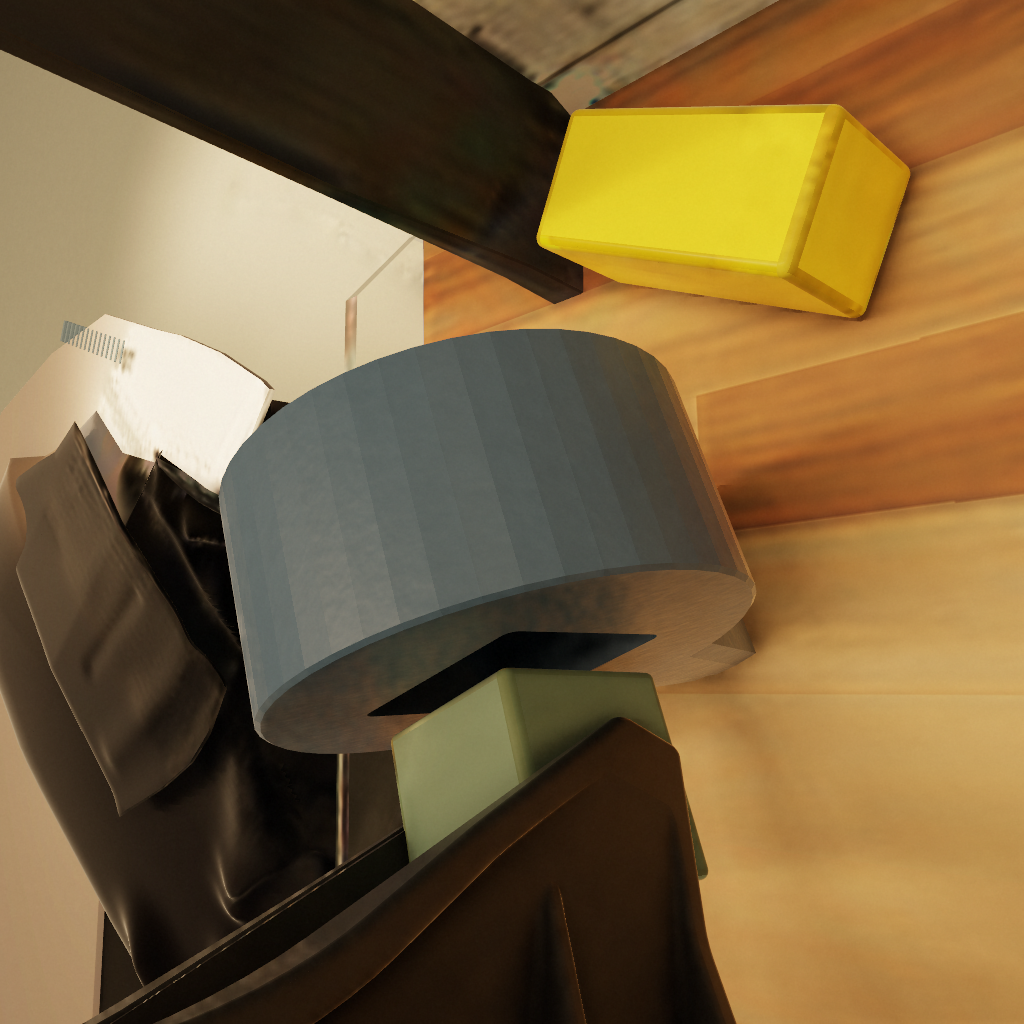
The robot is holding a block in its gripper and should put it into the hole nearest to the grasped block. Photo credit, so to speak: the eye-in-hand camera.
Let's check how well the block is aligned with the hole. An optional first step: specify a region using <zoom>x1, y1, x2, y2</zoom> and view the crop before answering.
<zoom>300, 380, 790, 870</zoom>
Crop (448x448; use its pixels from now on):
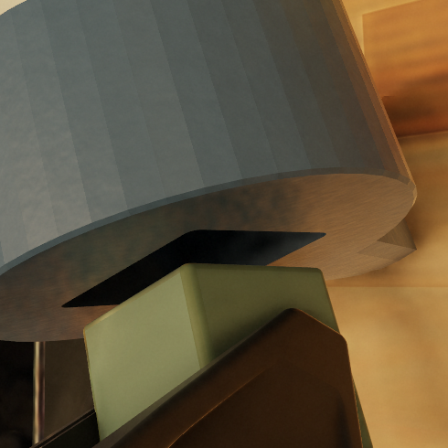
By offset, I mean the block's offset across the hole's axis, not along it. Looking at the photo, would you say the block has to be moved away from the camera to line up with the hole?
No
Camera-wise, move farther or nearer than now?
Nearer
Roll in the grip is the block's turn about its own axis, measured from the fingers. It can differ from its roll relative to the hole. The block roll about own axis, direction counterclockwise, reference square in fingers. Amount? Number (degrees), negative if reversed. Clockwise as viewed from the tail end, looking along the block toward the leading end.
4
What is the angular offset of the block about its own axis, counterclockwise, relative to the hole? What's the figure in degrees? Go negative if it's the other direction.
5
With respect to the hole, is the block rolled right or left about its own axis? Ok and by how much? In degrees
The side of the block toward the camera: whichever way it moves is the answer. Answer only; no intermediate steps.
left, 5°
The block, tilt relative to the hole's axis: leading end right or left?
right
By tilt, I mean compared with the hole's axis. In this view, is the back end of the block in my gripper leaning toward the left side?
Yes
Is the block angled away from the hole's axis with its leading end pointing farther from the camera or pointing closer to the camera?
farther
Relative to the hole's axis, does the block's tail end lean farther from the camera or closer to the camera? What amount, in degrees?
closer, 3°
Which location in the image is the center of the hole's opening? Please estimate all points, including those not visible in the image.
[195, 270]
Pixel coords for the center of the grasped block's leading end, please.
[200, 295]
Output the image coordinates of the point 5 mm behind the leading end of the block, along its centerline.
[207, 325]
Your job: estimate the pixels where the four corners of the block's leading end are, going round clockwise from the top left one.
[77, 326], [185, 260], [325, 264], [212, 323]
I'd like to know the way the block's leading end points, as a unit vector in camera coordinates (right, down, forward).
[-0.21, -0.87, 0.44]
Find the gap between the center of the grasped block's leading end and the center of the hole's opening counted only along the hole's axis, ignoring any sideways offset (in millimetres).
3.9 mm
